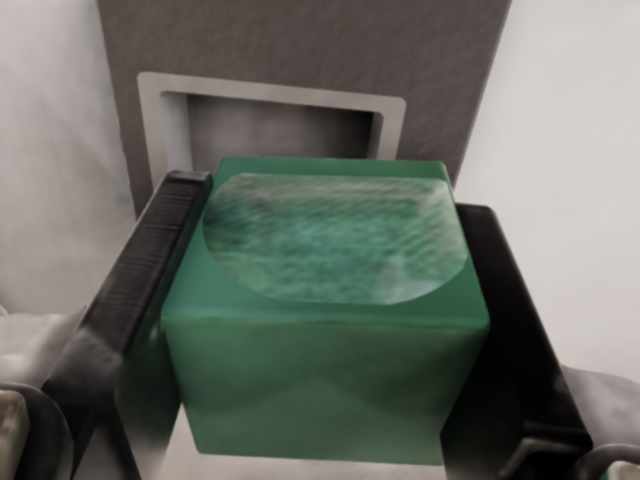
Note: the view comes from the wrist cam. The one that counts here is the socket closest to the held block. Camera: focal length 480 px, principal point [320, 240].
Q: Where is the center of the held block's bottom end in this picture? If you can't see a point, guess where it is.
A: [330, 230]
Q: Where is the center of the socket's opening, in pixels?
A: [269, 184]
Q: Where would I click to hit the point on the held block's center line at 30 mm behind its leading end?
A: [322, 364]
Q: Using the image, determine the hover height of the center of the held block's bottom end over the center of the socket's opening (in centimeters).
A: 1.6 cm
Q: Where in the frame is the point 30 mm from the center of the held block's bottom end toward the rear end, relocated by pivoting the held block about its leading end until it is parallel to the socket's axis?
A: [325, 362]
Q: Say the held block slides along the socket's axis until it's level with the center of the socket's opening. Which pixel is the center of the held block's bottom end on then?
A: [332, 186]
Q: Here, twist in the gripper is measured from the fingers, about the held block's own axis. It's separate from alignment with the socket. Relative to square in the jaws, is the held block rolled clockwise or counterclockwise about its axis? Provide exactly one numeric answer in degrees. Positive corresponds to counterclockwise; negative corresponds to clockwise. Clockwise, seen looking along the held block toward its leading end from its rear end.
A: 5
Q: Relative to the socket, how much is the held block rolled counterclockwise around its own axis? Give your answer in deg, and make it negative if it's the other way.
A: 5
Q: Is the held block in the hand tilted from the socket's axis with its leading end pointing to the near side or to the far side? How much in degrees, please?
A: Near side, 1°
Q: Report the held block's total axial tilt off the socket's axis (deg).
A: 1°
